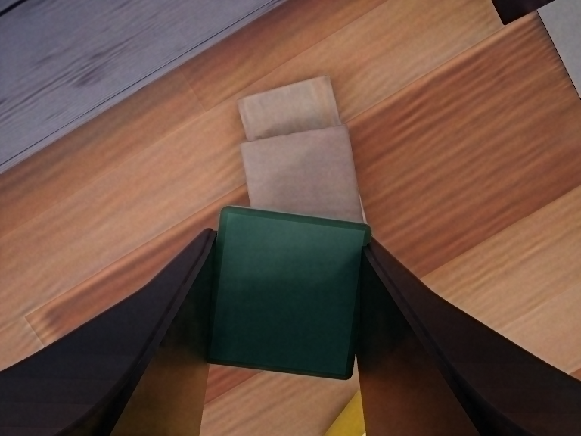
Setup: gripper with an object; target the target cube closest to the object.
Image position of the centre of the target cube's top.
(303, 190)
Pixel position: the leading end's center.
(283, 276)
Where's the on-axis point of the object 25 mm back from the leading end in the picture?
(286, 292)
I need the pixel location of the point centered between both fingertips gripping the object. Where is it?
(280, 244)
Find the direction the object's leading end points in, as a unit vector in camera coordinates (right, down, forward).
[-0.03, -0.03, 1.00]
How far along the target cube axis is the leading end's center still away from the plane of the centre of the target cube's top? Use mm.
Can't tell exactly when looking along the axis: roughly 13 to 31 mm. A look from the side would settle it.
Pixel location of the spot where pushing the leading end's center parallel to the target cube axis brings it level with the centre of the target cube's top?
(282, 259)
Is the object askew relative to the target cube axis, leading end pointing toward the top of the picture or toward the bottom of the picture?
Down
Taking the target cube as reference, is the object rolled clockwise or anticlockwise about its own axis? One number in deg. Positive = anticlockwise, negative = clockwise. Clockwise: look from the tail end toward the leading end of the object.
-17.8
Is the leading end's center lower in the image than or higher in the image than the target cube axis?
Lower
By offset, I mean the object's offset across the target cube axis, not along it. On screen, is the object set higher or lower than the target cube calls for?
lower
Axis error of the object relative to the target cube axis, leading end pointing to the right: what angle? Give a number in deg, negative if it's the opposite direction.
-0.3
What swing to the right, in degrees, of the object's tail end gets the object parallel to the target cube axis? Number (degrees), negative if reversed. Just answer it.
-0.3
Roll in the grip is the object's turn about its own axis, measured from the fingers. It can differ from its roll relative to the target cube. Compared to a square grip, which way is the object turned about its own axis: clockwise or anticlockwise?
Clockwise
